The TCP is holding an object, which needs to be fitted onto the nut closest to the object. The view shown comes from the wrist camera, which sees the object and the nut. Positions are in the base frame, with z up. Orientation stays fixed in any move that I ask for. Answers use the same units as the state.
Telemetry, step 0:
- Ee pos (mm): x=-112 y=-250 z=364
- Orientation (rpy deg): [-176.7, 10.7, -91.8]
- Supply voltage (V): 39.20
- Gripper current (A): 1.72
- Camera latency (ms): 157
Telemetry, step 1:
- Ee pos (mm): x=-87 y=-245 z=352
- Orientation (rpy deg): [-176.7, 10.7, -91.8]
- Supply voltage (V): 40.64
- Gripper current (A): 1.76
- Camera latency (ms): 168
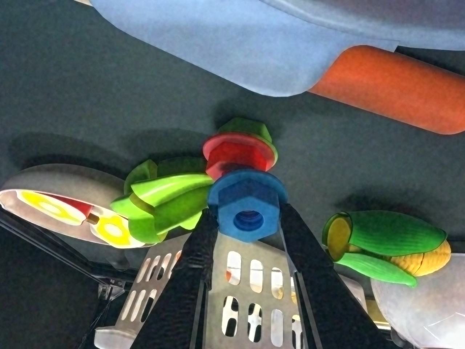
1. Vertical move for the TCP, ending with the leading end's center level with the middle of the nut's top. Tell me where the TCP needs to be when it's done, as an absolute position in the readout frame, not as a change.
x=-87 y=-245 z=341
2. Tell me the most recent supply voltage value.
40.64 V
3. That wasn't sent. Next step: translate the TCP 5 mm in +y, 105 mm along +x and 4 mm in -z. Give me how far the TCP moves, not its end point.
x=105 y=5 z=-4
